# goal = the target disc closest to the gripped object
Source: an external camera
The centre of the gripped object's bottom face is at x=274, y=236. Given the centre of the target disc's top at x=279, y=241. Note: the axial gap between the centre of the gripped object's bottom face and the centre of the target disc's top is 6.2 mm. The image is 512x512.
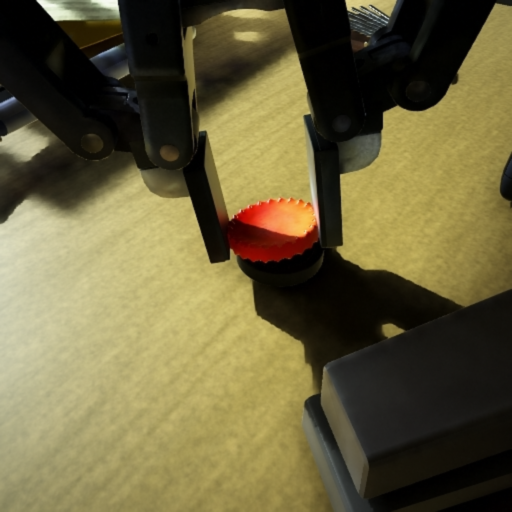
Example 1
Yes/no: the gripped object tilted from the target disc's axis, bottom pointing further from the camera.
No
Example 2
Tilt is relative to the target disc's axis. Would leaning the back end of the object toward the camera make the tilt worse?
No
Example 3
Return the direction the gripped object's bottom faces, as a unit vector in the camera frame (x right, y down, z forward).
[0.17, 0.81, 0.56]
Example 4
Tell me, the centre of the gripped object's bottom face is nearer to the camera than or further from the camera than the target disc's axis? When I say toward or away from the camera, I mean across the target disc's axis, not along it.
Nearer
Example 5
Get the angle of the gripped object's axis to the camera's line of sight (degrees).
58.0°
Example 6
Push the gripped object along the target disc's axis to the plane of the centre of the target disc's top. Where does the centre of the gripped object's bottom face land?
x=274, y=248
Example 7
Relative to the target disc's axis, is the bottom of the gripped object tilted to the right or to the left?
Right
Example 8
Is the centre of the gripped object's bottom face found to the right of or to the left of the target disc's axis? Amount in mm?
Left, 1.7 mm
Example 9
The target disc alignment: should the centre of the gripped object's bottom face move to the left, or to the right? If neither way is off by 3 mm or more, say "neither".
neither
